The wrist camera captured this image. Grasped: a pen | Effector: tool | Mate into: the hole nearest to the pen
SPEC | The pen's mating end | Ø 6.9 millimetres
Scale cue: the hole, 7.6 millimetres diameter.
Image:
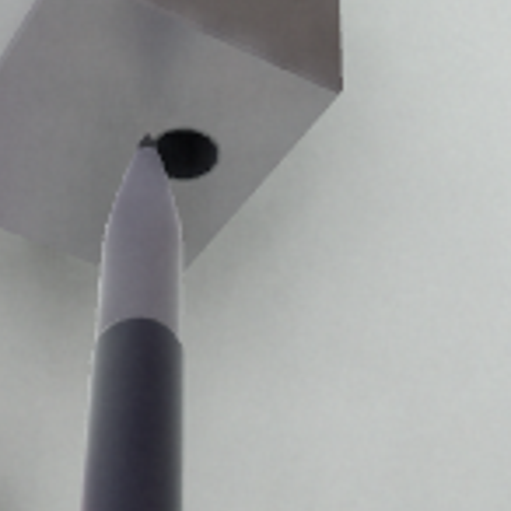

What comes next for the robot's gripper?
Swing the pen's rear end 18° away from the camera, pivoting on its leading end. Shift the pen 4.1 mm right and 5.6 mm away from the camera. Then guide it straight in.
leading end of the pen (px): [147, 136]
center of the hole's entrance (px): [183, 154]
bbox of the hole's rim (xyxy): [149, 129, 217, 179]
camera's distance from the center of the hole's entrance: 20.5 cm
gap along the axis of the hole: 2.9 mm
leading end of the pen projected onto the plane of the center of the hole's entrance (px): [148, 117]
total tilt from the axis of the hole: 18°
